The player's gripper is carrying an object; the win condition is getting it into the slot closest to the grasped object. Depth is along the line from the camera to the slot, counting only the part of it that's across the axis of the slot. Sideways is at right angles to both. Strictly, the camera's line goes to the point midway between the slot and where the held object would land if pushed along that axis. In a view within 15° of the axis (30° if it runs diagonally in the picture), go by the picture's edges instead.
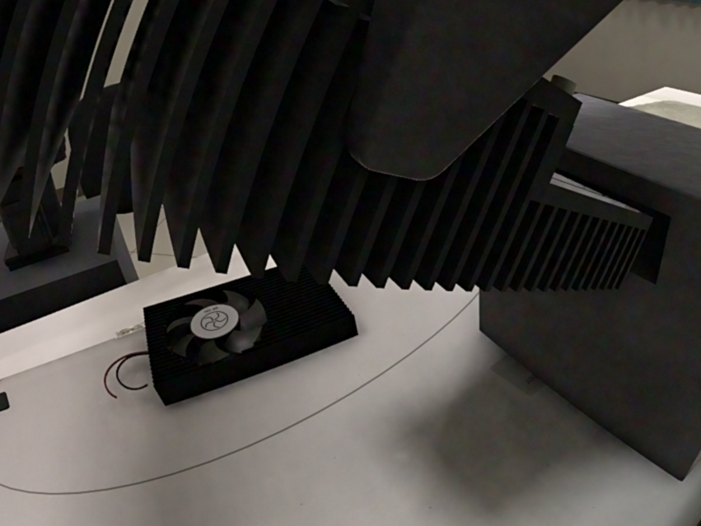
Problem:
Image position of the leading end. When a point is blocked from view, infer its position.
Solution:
(553, 211)
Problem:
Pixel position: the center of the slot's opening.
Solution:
(580, 212)
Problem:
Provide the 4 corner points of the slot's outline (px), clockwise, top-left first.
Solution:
(516, 150), (671, 216), (655, 285), (514, 208)
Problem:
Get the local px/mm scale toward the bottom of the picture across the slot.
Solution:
3.4
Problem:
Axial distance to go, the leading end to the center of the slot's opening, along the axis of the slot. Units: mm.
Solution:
8.5 mm
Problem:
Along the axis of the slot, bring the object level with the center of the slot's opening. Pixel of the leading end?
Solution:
(573, 202)
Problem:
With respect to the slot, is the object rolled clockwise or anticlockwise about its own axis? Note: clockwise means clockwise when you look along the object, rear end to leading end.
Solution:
clockwise
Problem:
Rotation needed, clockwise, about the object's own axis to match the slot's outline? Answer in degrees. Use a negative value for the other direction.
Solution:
-2
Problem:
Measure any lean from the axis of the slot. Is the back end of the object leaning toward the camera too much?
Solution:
Yes
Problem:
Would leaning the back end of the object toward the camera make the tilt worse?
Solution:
Yes
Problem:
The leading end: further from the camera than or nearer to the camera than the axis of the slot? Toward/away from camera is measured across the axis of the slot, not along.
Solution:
further
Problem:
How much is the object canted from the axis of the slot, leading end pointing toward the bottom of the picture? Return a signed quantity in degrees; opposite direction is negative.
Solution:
19
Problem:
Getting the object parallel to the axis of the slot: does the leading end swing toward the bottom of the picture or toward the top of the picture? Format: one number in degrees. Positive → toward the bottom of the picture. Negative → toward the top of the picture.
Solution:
-19
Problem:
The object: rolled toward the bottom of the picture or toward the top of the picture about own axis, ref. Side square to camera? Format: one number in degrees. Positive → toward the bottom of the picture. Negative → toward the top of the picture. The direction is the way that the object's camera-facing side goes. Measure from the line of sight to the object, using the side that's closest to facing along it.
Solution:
11
